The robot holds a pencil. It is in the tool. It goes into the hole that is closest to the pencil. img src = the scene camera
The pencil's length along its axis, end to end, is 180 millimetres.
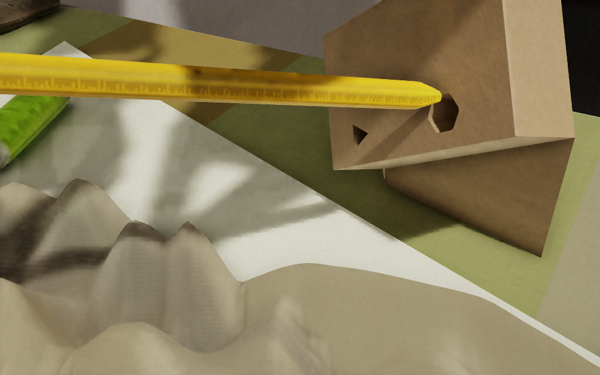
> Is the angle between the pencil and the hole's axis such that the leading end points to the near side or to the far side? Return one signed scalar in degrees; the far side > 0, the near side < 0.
-6
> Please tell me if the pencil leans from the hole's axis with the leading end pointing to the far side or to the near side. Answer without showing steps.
Near side
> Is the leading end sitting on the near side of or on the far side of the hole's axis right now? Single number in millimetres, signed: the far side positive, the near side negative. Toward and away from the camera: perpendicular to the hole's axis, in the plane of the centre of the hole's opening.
+1.4
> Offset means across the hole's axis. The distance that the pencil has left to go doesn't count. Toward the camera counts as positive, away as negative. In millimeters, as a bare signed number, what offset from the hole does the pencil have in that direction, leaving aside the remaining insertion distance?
-1.4
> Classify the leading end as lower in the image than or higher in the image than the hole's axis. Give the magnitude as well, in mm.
4.4 mm higher
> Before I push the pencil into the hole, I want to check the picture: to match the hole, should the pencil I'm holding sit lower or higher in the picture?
lower
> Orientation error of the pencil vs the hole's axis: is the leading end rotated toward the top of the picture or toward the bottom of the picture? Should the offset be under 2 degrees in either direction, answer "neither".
neither
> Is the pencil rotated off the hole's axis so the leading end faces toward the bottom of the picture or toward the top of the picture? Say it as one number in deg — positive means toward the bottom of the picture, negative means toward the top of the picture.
-1
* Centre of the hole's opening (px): (442, 113)
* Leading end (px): (438, 97)
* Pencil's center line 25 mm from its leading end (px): (364, 93)
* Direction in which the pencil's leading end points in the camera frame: [0.90, -0.04, 0.44]
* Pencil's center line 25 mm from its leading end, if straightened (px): (370, 91)
